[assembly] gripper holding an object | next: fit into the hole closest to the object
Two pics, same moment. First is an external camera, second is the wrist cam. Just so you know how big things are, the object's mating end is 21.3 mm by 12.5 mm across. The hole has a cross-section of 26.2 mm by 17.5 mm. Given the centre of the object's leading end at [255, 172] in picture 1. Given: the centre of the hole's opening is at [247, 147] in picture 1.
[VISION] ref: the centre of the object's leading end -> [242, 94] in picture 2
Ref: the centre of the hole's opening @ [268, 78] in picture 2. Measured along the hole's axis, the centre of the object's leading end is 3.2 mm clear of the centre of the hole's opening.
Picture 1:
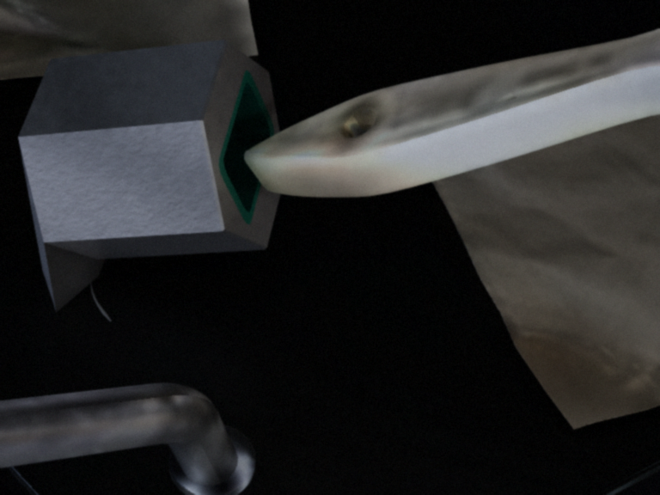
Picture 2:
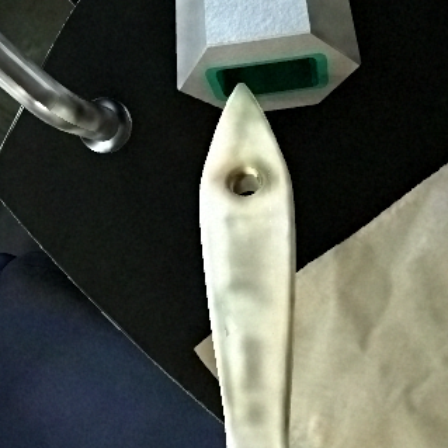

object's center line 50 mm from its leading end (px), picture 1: [461, 120]
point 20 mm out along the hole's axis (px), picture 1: [332, 139]
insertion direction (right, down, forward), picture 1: [-0.94, 0.05, 0.33]
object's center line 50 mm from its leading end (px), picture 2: [252, 274]
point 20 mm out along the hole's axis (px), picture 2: [276, 150]
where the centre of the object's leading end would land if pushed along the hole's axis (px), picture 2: [242, 83]
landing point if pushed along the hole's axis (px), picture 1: [242, 173]

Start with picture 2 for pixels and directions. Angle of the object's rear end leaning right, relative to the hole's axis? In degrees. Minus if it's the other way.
-1

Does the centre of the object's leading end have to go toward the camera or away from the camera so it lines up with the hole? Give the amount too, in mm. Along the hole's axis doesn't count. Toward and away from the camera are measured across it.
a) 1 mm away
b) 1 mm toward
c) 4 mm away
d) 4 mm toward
b

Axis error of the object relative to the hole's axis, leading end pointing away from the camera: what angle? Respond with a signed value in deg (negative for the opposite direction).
12

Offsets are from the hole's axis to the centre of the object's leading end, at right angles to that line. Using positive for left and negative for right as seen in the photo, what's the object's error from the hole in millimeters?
+7 mm

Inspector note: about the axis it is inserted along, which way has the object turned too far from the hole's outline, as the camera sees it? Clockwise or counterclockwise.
clockwise

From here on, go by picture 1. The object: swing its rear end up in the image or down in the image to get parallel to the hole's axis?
down

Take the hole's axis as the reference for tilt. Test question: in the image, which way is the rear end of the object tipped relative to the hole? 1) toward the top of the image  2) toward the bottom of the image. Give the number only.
1

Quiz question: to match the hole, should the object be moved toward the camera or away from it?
Away from it
